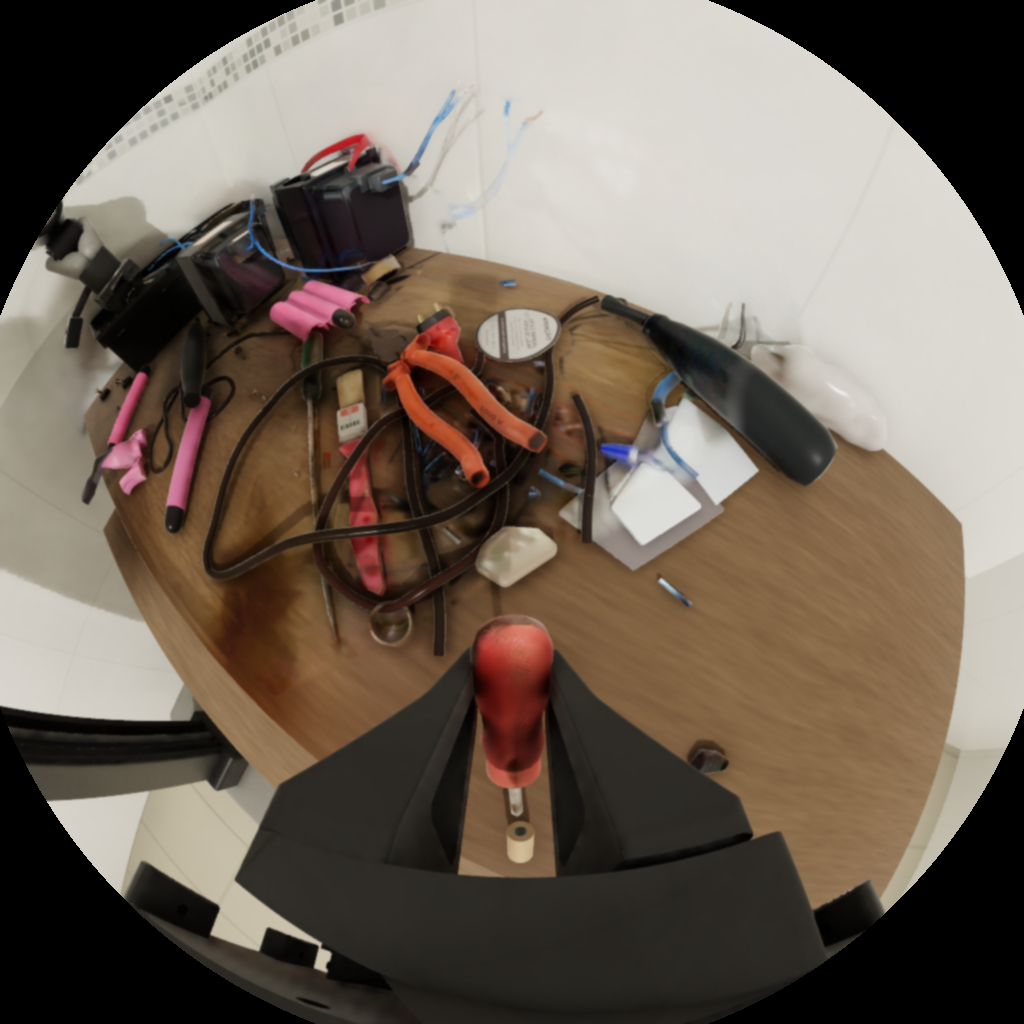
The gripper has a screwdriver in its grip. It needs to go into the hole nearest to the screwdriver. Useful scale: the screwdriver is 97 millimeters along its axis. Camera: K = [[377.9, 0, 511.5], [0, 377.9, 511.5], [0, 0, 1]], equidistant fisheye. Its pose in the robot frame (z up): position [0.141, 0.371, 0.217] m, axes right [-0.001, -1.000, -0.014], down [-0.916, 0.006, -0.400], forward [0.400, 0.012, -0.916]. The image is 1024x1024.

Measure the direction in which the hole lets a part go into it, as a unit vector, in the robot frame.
[-0.82, 0.00, -0.57]
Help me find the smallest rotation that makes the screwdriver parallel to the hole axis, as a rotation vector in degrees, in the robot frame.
[0, 4, -1]
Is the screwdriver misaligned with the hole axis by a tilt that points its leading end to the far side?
Yes
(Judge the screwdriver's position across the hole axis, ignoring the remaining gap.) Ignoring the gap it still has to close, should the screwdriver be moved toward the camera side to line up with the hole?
No
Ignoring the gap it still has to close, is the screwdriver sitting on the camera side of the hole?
Yes
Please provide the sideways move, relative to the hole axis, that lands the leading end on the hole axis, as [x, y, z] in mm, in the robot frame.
[3.1, -1.5, -4.5]
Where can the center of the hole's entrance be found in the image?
(520, 831)
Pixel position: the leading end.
(517, 814)
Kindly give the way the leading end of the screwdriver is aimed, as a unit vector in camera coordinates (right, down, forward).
[0.02, 0.97, 0.26]
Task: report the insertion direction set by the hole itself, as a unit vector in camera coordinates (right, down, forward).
[0.01, 0.98, 0.19]
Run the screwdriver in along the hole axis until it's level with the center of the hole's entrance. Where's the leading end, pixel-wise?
(517, 840)
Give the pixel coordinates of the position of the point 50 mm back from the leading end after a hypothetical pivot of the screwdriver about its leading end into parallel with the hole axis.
(517, 735)
